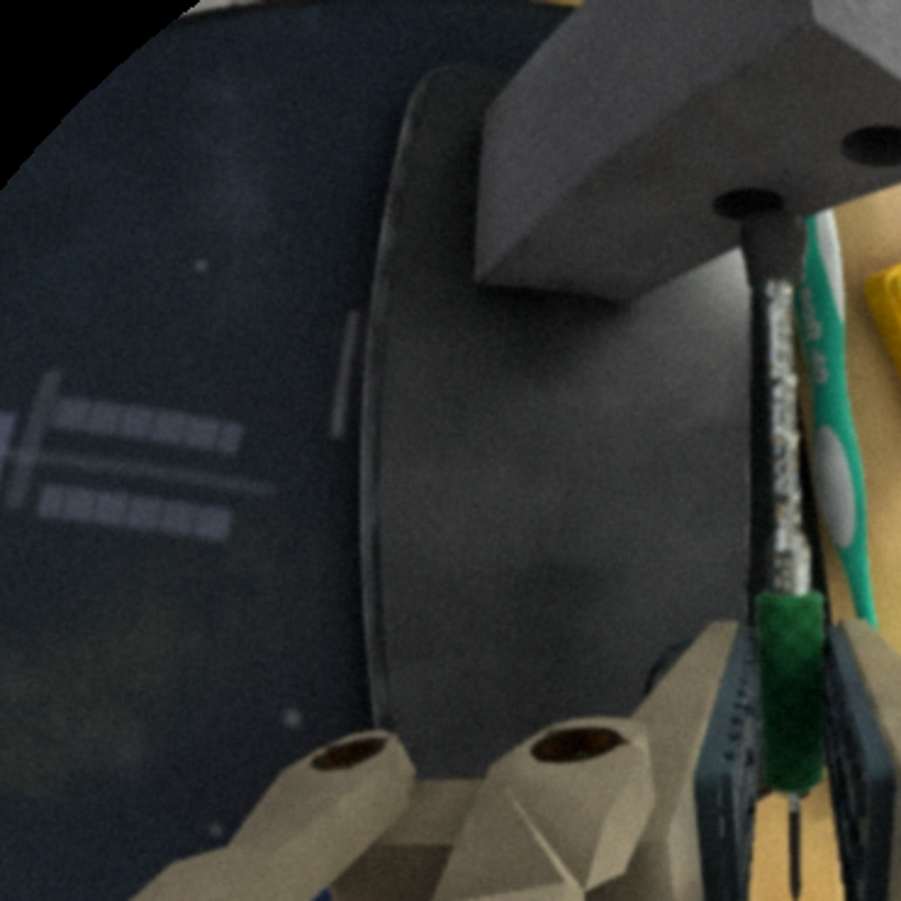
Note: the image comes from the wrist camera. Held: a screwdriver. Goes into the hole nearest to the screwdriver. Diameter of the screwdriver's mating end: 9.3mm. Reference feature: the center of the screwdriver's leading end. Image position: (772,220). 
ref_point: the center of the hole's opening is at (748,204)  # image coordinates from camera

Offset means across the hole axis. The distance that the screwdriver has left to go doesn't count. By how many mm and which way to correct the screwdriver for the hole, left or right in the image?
3.1 mm left

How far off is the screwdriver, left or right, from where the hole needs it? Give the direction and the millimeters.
3.1 mm right

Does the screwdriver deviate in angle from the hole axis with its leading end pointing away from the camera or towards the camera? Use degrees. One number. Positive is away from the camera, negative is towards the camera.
-7

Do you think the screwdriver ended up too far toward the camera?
Yes

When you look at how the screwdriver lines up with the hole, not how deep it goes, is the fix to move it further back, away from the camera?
Yes
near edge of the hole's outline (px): (746,188)
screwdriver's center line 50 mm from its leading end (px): (788,563)
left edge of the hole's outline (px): (711,207)
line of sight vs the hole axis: 60°
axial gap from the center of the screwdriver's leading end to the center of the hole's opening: 4.6 mm
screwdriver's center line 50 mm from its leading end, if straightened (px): (788,567)
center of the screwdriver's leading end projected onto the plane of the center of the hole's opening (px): (770,193)
